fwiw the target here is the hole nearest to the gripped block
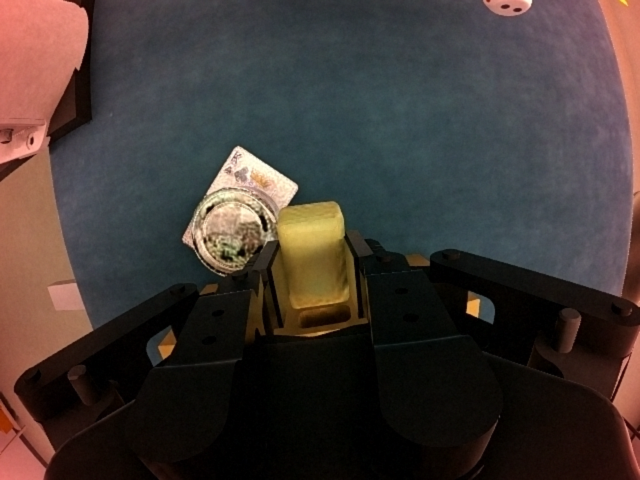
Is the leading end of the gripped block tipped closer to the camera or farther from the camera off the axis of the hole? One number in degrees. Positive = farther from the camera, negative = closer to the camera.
10
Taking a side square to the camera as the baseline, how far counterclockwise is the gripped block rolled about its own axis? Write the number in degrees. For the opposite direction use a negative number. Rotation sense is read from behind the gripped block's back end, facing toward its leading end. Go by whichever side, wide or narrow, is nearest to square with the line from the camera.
-1
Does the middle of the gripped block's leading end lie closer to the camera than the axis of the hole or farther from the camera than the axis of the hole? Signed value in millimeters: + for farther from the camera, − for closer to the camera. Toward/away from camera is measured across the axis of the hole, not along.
-12
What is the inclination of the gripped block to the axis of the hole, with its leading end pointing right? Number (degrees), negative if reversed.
0
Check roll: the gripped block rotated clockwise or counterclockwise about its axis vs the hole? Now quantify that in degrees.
clockwise, 1°
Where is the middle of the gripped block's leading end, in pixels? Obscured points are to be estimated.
[320, 298]
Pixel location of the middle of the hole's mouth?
[324, 316]
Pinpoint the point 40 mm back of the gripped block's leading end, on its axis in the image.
[308, 215]
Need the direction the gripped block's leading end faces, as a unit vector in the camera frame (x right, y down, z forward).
[0.12, 0.91, 0.39]
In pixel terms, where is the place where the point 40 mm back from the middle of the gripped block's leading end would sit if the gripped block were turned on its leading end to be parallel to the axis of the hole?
[307, 211]
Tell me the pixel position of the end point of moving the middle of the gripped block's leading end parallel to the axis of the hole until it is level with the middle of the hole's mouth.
[325, 327]
